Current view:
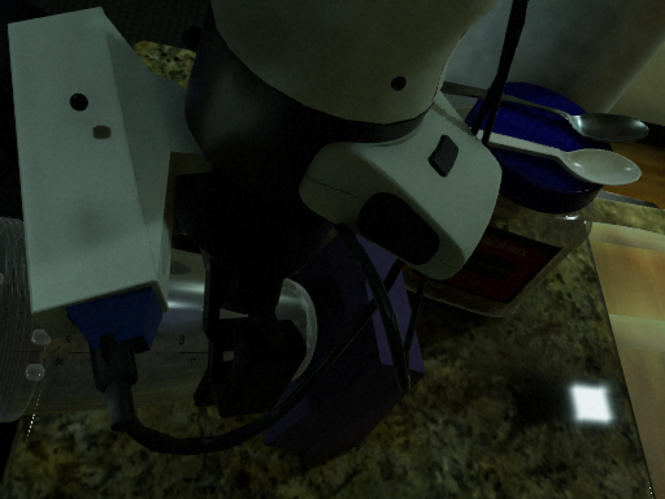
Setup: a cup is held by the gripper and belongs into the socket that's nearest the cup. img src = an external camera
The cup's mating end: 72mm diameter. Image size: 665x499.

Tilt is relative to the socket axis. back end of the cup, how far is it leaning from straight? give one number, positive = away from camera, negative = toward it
-6.7°

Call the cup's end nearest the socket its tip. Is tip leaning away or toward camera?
away

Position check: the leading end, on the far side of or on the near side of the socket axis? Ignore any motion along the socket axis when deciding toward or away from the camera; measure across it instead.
far side

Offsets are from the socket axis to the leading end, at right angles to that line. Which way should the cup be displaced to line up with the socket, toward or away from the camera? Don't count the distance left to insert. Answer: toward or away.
toward

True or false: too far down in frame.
True

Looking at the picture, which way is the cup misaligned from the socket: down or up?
Down

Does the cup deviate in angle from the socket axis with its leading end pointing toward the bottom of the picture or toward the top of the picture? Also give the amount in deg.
up, 8.1 degrees

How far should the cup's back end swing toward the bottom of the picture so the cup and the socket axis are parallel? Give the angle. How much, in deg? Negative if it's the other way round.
-8.1

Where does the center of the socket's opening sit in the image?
(311,328)

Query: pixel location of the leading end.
(288,331)

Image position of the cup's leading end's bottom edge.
(282,379)

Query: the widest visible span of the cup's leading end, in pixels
97 px

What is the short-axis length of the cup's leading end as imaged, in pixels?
57 px

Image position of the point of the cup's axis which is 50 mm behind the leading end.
(223,328)

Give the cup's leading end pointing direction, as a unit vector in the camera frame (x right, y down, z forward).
[0.76, 0.12, 0.63]

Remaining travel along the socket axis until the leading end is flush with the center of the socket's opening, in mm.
9.6 mm

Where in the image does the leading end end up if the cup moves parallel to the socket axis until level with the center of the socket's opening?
(300,334)
